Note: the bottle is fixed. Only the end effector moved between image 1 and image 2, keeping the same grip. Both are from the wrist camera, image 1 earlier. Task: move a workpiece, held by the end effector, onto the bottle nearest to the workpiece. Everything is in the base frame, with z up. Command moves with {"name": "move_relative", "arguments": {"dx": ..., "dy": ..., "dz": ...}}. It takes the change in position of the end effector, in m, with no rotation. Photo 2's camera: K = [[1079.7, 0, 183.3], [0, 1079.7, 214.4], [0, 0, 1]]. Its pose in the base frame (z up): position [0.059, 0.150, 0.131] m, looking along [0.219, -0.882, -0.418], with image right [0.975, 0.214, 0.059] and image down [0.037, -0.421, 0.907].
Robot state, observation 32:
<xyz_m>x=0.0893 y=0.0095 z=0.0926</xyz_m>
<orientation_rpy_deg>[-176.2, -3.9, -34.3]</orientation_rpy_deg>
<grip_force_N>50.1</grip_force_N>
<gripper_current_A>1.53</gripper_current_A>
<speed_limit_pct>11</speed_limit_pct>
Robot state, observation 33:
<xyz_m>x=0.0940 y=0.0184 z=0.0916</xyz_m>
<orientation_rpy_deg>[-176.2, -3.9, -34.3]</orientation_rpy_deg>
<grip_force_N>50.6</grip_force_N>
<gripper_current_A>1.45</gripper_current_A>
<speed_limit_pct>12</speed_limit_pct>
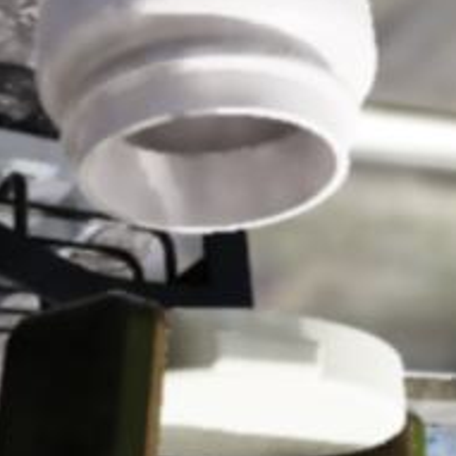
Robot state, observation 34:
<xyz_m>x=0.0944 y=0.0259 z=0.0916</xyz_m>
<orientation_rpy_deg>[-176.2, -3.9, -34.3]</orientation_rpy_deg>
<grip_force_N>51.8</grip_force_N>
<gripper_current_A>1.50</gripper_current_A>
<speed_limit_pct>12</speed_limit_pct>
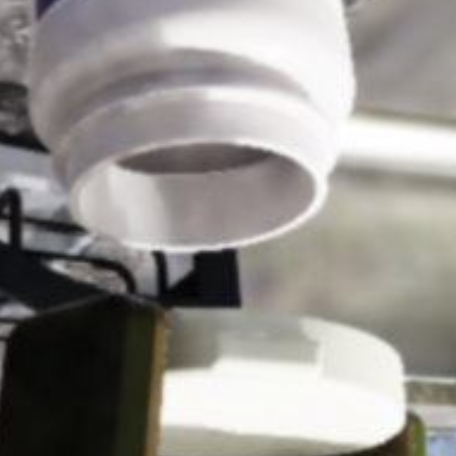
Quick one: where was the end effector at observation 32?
x=0.0893 y=0.0095 z=0.0926

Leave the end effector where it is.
{"name": "move_relative", "arguments": {"dx": 0.0000, "dy": 0.0000, "dz": 0.0000}}
